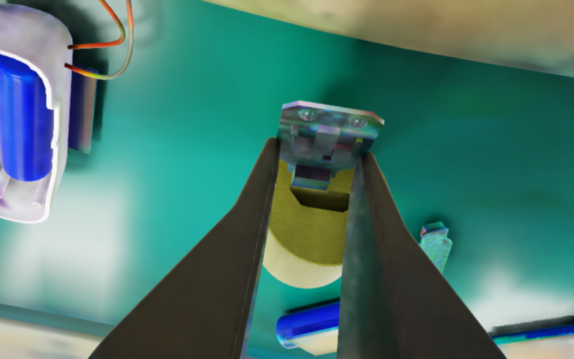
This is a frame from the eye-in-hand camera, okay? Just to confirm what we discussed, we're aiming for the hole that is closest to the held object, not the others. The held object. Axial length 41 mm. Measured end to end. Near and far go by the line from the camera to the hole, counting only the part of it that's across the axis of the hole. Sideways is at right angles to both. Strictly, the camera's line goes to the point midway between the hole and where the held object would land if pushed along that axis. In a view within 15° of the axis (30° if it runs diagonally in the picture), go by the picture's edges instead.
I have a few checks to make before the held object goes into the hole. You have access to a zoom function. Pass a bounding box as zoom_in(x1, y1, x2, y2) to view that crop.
zoom_in(200, 30, 450, 280)
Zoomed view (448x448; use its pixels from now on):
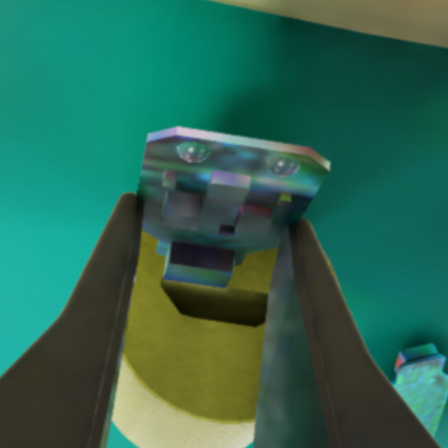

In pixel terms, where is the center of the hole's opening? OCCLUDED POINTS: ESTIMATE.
[227, 305]

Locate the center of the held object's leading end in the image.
[196, 269]

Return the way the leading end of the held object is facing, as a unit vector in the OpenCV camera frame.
[-0.09, 0.31, 0.95]

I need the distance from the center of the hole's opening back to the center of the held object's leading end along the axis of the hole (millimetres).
19.1 mm

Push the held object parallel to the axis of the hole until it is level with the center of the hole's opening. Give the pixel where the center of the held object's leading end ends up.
[180, 305]

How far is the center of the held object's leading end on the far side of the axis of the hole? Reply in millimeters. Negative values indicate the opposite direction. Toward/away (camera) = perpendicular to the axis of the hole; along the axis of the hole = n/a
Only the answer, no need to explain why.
-3.6

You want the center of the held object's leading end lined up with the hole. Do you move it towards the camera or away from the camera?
Away
